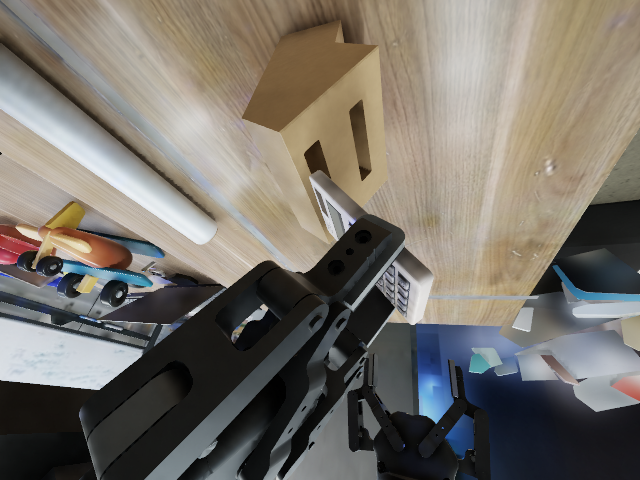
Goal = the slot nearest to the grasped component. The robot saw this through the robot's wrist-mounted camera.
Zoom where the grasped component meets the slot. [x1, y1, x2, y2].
[160, 70, 480, 390]
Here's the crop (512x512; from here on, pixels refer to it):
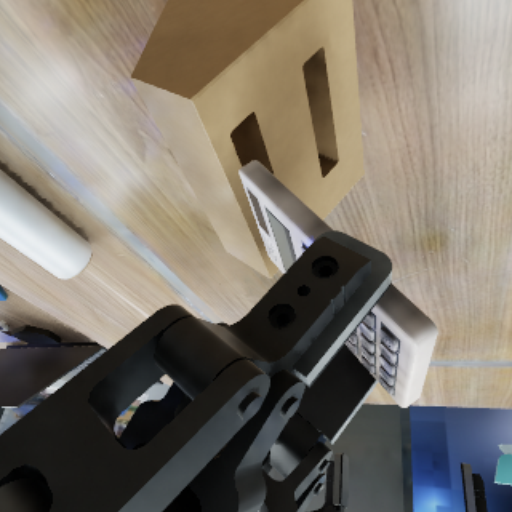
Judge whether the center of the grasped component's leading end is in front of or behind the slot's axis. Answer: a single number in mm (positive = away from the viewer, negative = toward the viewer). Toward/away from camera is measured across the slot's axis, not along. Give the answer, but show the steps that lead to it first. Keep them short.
Leading end at (262, 213), slot at (262, 181)
Gap along the axis ≈ 8.5 mm
Pushed straight in, it lands at (247, 205)
Its miss has a component of 3.3 px toward the viewer
Scale that way ≈ 1.46 px/mm
Offset = 3.3 / 1.46 = 2.3 mm
Answer: -2.3
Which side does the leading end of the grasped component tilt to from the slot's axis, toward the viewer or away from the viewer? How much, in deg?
away, 8°
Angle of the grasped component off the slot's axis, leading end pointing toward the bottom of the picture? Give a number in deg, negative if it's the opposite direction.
-14
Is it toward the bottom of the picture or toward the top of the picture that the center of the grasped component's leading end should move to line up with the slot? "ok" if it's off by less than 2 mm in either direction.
up
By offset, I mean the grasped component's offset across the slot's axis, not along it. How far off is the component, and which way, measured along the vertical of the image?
11.4 mm toward the bottom
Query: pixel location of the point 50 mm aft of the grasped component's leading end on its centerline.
(339, 295)
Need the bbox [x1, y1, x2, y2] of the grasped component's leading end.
[236, 156, 282, 256]
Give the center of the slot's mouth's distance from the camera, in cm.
17.7 cm
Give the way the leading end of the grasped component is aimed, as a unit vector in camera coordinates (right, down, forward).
[-0.51, -0.64, 0.58]
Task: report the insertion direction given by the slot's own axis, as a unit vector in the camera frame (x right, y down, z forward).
[-0.71, -0.46, 0.53]
